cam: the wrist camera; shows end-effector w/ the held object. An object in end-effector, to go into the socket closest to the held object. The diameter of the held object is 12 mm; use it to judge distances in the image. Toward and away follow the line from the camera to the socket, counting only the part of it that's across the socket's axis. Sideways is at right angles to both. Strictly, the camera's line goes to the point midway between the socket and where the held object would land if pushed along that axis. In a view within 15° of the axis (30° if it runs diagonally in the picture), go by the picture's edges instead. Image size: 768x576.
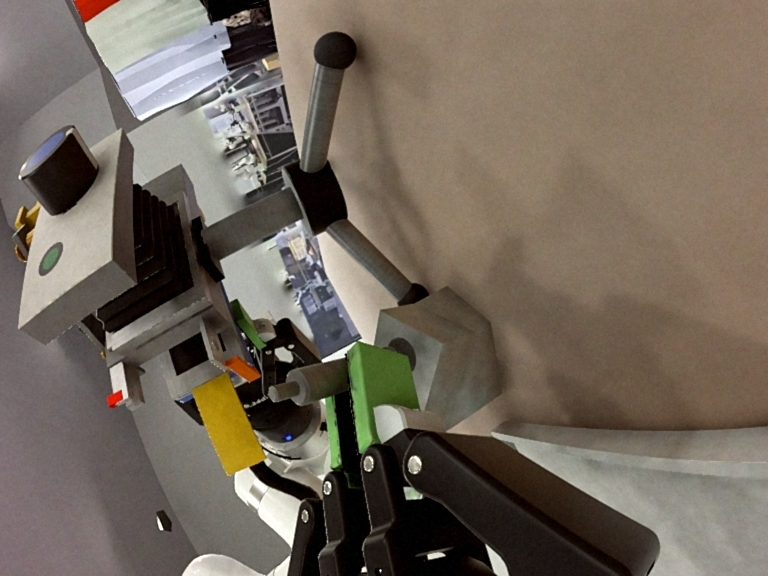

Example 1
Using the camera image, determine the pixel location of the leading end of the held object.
(402, 356)
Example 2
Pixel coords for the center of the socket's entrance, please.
(401, 356)
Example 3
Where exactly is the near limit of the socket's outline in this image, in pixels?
(414, 352)
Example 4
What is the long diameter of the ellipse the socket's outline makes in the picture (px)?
39 px
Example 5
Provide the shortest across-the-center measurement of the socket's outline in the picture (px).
28 px
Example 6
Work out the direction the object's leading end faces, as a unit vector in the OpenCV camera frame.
[0.60, -0.02, 0.80]
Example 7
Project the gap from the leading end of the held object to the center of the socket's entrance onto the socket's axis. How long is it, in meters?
0.002 m
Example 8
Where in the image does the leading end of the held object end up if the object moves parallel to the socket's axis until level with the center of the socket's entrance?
(405, 355)
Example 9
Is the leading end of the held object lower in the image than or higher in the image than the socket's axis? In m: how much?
0.000 m
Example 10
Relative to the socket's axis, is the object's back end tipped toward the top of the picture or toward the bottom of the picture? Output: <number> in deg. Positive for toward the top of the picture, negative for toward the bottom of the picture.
0
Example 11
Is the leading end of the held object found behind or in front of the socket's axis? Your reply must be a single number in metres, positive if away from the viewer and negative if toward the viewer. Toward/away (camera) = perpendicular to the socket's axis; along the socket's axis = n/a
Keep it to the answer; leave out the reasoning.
-0.003
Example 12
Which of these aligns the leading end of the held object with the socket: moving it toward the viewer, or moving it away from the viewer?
Away
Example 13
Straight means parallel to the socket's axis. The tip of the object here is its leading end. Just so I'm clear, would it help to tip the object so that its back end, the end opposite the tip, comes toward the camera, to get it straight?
No
